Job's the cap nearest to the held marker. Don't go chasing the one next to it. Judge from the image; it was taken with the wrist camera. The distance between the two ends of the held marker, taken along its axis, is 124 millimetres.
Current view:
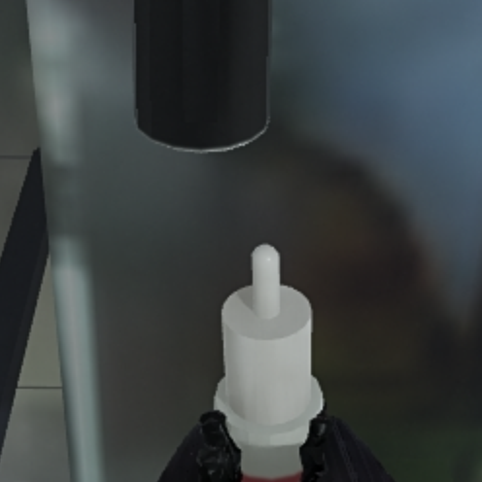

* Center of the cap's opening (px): (201, 121)
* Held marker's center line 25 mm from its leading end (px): (270, 463)
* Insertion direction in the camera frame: [0.01, -0.83, -0.56]
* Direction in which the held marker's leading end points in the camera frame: [-0.05, -0.82, -0.57]
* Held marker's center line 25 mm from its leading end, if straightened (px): (255, 468)
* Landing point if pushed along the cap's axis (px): (269, 143)
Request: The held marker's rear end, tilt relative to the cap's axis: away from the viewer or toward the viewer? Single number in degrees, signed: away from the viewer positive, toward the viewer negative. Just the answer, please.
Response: 1
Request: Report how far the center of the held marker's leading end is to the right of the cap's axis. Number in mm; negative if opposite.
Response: 5.2
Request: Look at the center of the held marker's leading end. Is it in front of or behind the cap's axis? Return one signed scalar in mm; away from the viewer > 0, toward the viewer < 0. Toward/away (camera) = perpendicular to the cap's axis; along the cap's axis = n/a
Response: -3.3
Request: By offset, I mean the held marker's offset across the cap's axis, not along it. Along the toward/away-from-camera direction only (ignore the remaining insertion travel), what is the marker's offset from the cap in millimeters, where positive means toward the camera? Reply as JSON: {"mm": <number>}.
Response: {"mm": 3.3}
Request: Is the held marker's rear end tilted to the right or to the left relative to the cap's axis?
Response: Right
